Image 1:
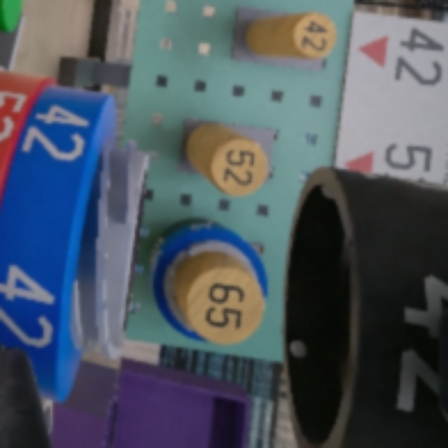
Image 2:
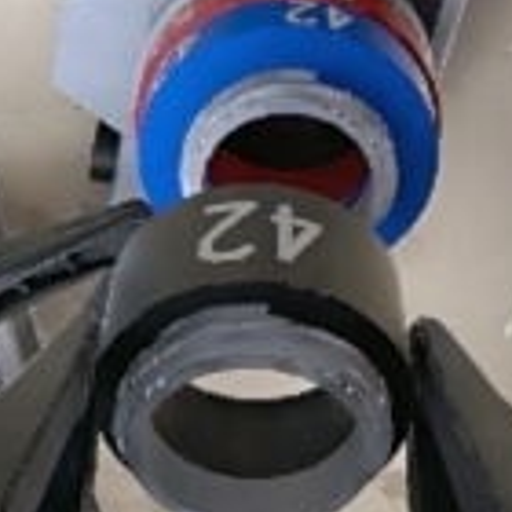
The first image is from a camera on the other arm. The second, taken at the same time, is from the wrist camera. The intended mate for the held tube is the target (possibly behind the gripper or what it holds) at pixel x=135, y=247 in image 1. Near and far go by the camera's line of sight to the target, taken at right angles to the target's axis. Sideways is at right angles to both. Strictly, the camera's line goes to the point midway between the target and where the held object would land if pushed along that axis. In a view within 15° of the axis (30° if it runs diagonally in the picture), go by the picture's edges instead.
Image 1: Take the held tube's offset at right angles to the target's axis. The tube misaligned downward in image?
Yes
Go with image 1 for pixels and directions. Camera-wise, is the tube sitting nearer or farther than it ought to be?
nearer
